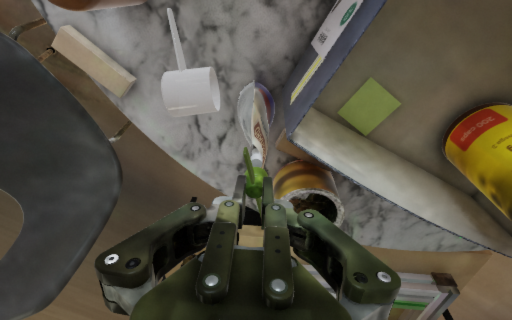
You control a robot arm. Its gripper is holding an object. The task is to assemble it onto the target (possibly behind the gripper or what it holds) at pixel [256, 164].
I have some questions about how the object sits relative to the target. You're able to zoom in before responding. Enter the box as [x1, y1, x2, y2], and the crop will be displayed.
[190, 120, 290, 220]
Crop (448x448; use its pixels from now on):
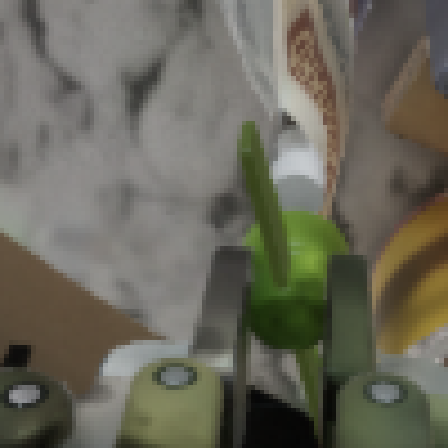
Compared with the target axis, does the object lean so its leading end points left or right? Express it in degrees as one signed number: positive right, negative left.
+0.1
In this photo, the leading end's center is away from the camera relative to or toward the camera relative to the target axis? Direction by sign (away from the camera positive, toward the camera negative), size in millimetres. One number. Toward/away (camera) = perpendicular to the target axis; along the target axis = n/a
+4.5
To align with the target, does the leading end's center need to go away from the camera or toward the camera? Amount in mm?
Toward, 4.5 mm
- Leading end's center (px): (296, 244)
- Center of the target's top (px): (296, 197)
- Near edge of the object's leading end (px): (298, 203)
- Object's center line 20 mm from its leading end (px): (290, 323)
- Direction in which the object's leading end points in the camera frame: [0.04, -0.58, 0.82]
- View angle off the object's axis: 38.4°
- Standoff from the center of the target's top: 7.5 mm
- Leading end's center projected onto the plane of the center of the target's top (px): (297, 218)
